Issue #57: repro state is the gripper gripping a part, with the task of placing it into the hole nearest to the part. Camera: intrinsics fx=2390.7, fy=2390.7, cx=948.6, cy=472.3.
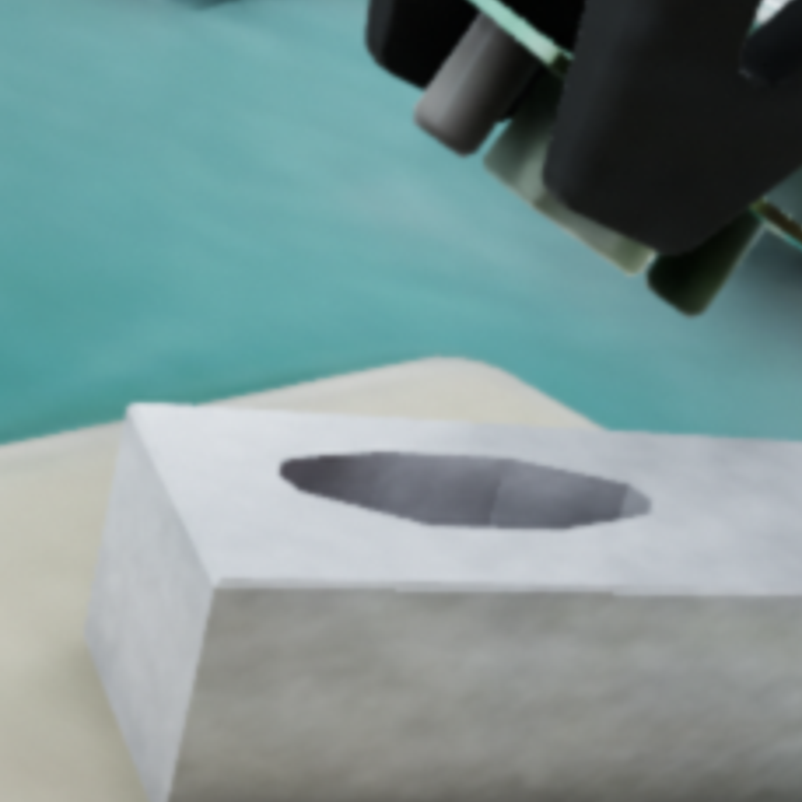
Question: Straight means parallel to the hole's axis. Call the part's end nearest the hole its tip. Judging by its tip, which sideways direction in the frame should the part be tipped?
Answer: Right
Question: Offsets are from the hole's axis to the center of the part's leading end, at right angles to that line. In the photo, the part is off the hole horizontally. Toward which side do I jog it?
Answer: The left side
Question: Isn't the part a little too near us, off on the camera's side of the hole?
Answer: No
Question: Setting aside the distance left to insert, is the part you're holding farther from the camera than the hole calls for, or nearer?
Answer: Farther
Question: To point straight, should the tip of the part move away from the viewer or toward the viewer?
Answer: away
